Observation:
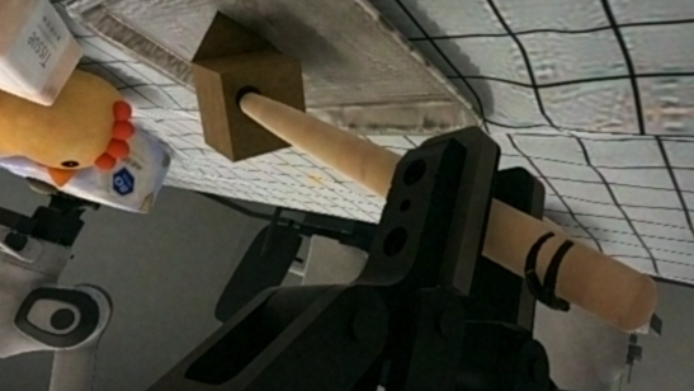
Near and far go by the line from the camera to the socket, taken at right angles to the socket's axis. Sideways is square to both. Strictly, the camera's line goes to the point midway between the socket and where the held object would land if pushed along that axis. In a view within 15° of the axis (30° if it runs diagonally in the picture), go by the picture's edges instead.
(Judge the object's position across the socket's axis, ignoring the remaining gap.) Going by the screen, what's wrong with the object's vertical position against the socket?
It's low

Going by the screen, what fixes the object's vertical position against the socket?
Bring it higher

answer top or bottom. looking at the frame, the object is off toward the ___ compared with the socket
bottom

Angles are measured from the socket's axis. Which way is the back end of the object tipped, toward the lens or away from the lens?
Toward the lens

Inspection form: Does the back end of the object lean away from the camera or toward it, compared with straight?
The back end leans 9.5° toward the camera.

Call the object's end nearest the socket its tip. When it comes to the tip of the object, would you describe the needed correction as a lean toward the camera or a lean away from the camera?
Toward
